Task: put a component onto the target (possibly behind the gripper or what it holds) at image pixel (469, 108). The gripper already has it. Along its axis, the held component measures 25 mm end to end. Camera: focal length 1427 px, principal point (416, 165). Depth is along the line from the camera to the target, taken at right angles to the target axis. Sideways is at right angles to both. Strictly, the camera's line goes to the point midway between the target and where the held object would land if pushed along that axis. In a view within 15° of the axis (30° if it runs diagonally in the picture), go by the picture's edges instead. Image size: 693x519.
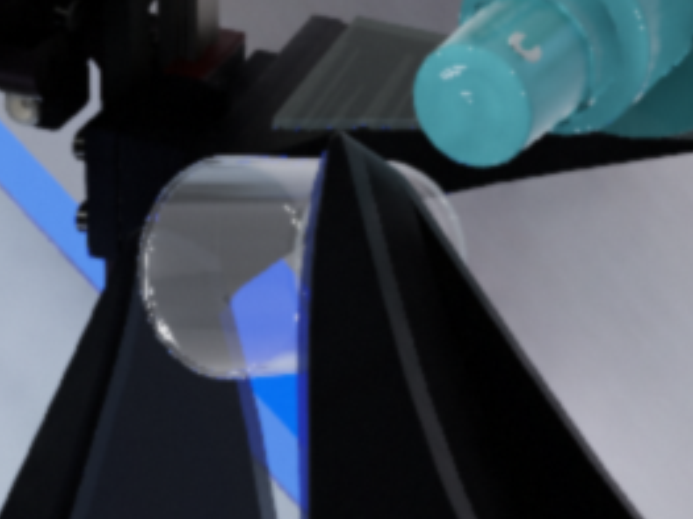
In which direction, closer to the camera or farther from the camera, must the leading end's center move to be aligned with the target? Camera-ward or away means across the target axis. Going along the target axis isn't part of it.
closer

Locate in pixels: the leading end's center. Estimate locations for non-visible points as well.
(378, 262)

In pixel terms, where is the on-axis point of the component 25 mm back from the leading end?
(220, 267)

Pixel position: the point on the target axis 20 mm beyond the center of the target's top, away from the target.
(380, 184)

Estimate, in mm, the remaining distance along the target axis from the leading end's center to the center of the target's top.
20.6 mm

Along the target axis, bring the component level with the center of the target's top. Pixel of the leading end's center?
(468, 178)

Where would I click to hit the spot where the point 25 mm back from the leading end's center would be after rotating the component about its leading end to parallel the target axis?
(238, 394)
